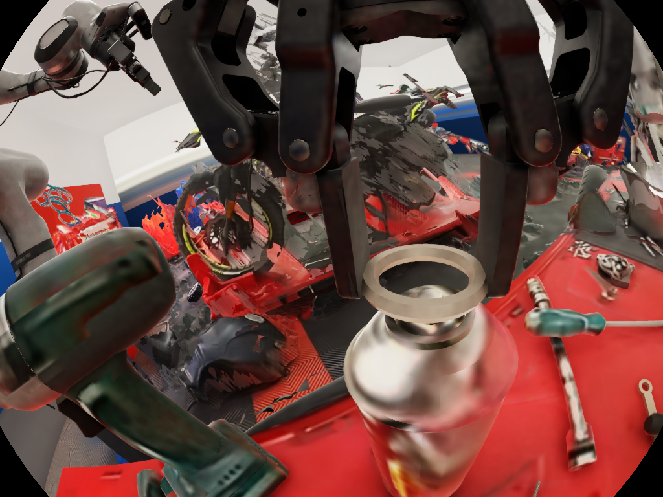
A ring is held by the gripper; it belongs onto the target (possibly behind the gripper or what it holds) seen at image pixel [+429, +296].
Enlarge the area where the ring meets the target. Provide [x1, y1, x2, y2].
[350, 200, 520, 370]
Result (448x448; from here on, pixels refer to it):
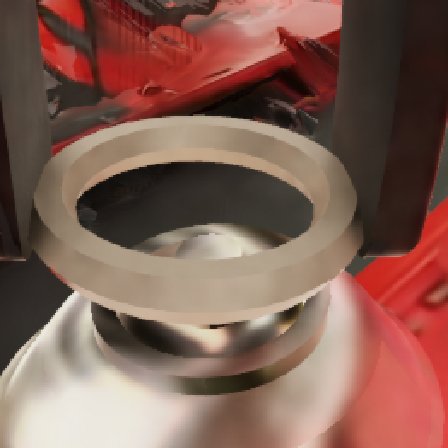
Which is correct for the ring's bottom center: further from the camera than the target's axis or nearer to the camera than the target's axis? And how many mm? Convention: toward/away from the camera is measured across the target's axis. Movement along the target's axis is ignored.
3.0 mm further
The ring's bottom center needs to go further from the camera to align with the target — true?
No
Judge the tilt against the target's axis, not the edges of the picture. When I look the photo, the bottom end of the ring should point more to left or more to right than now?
right
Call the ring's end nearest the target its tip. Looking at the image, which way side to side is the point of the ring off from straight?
Left
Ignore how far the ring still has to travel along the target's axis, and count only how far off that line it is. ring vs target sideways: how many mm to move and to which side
1.4 mm, right
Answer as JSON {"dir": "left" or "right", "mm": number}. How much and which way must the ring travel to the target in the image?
{"dir": "right", "mm": 1.4}
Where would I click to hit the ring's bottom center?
(194, 221)
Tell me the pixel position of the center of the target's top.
(208, 253)
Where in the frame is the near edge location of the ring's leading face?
(199, 330)
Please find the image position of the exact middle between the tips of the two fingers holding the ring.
(194, 222)
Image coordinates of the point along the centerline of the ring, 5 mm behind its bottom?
(195, 184)
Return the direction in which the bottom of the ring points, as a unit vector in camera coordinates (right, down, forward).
[0.14, 0.91, 0.39]
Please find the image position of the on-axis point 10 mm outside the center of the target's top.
(203, 179)
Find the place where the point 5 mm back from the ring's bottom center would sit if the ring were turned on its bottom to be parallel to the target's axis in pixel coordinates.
(191, 185)
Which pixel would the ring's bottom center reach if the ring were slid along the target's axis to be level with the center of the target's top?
(196, 239)
